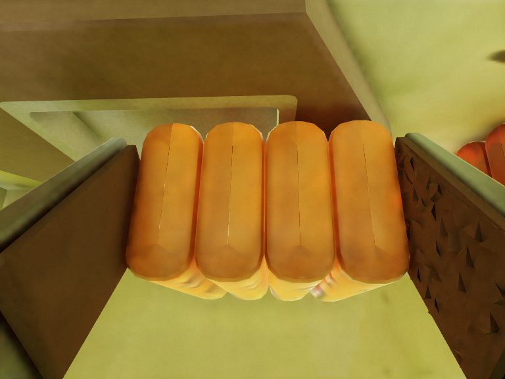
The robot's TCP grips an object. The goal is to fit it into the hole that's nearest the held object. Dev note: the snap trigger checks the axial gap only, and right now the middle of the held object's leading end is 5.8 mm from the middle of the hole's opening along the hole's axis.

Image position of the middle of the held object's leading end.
[267, 174]
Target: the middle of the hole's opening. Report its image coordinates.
[183, 164]
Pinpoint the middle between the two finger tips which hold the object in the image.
[263, 185]
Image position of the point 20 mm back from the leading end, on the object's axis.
[267, 230]
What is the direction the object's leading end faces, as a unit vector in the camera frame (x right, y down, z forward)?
[0.02, -0.93, 0.37]
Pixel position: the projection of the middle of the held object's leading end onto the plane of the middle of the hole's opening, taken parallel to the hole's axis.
[267, 159]
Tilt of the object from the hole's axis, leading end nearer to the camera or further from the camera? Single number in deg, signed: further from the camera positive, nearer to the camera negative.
3
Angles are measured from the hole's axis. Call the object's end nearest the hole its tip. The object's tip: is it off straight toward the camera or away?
Away, by 3°.
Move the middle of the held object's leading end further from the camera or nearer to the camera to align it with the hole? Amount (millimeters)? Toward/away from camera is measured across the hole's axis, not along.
Further, 8.4 mm
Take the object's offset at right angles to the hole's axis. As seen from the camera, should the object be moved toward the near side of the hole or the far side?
far
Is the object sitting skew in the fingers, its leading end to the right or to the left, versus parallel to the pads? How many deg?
0 degrees
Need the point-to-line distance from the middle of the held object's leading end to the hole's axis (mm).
31.3 mm
